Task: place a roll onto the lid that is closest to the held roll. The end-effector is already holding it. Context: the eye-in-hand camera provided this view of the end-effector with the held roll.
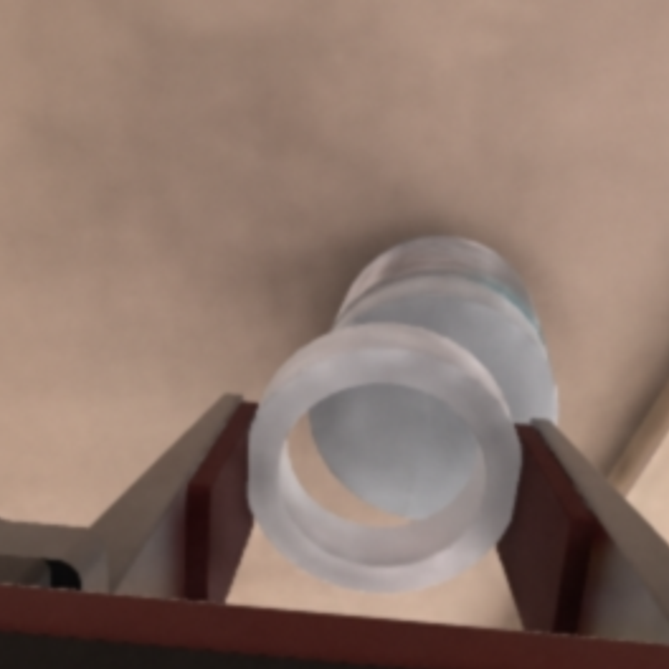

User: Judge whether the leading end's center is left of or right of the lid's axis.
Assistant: left
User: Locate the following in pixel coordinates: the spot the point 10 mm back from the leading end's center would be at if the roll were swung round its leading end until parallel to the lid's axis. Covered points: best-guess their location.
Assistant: (376, 471)
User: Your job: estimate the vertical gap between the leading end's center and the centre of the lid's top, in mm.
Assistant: 17.6 mm
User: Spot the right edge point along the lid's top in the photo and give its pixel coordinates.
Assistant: (556, 433)
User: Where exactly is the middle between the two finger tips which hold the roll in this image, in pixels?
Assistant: (379, 475)
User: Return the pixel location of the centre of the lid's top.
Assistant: (429, 416)
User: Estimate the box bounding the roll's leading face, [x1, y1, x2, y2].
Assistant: [255, 321, 511, 551]
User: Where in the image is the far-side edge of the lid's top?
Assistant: (413, 521)
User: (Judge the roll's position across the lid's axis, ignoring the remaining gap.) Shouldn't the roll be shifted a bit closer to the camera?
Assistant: No
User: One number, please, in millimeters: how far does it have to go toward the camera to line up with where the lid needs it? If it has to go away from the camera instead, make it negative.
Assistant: -1.2 mm
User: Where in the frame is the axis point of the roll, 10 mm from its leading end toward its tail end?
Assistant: (381, 471)
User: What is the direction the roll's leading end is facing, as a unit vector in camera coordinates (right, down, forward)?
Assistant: [0.07, -0.43, 0.90]
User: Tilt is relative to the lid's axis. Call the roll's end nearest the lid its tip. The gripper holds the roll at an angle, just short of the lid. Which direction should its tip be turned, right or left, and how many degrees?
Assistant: Right, 4 degrees
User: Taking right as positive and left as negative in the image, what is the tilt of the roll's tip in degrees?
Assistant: -4°
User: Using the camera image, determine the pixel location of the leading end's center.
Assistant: (381, 444)
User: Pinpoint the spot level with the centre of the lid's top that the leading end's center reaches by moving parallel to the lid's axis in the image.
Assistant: (389, 405)
